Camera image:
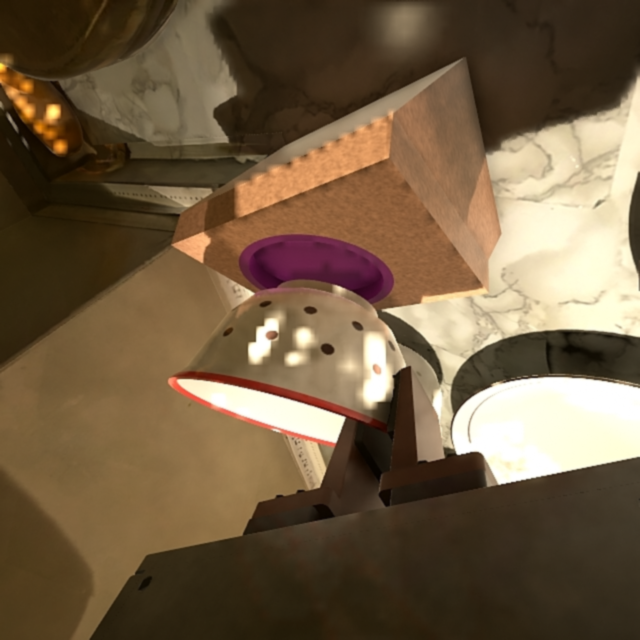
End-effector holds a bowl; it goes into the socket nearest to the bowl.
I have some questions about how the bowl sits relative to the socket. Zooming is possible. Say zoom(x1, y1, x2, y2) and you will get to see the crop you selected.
zoom(140, 120, 500, 480)
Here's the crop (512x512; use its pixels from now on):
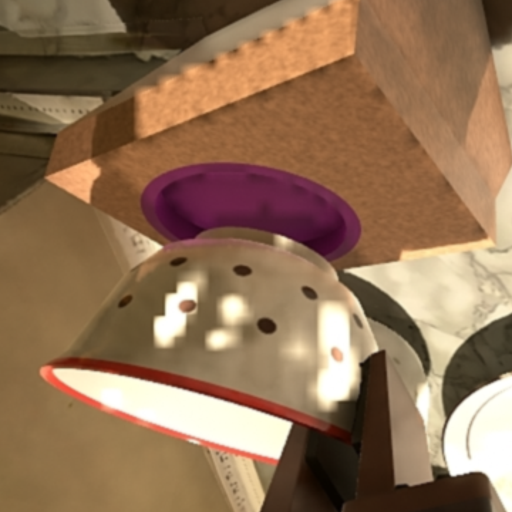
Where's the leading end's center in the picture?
(264, 266)
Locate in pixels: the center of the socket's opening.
(249, 224)
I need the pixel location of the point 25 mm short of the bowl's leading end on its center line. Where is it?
(245, 330)
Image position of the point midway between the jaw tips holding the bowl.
(366, 399)
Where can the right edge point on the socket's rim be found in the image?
(344, 239)
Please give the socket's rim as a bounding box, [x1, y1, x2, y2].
[154, 172, 346, 264]
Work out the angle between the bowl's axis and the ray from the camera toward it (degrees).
66
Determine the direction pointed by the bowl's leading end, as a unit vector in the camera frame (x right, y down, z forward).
[0.26, -0.89, 0.37]
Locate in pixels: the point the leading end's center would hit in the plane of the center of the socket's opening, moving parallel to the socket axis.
(272, 211)
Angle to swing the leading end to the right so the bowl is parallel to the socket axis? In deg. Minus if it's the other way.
-7
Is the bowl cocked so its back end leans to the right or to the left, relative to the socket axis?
Left
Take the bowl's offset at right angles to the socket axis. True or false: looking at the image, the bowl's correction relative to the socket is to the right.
False
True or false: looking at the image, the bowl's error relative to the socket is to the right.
True
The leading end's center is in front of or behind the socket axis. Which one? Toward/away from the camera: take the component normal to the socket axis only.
In front
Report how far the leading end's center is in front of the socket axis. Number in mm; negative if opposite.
14
